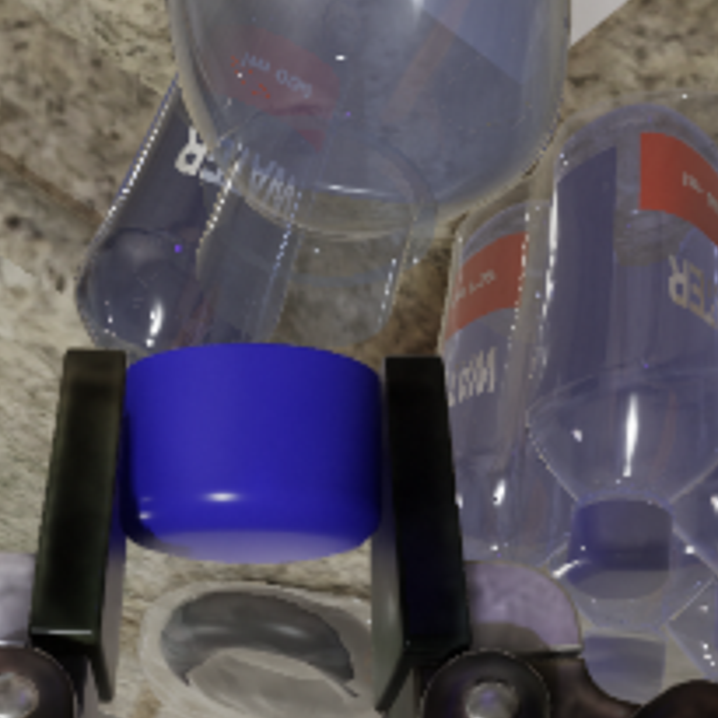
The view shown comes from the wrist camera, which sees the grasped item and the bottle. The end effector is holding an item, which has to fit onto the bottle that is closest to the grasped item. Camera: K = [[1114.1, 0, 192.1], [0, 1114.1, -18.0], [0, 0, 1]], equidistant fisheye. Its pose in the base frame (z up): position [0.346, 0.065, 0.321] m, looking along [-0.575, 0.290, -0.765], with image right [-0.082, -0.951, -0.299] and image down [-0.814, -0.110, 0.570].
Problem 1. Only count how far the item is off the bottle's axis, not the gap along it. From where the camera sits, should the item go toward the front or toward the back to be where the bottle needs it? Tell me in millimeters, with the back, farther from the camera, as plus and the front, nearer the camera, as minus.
-4 mm
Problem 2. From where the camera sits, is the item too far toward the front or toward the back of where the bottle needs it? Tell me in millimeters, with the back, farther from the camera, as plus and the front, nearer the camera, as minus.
+4 mm
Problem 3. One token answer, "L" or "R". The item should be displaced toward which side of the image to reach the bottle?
R
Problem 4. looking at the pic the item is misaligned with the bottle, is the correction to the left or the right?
to the right
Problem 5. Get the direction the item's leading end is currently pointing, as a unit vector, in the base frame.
[0.27, 0.23, -0.93]
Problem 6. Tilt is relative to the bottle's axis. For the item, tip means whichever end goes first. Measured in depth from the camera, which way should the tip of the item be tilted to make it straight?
Away from the camera
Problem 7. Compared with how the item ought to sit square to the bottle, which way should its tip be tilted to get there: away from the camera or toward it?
Away from the camera
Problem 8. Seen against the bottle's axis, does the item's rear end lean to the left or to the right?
right
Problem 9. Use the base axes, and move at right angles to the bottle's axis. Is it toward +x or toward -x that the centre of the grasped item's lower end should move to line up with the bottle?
+x
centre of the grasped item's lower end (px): [250, 385]
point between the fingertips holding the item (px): [250, 393]
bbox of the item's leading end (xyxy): [120, 341, 380, 421]
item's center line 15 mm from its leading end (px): [248, 507]
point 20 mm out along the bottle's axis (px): [246, 421]
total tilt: 21 degrees
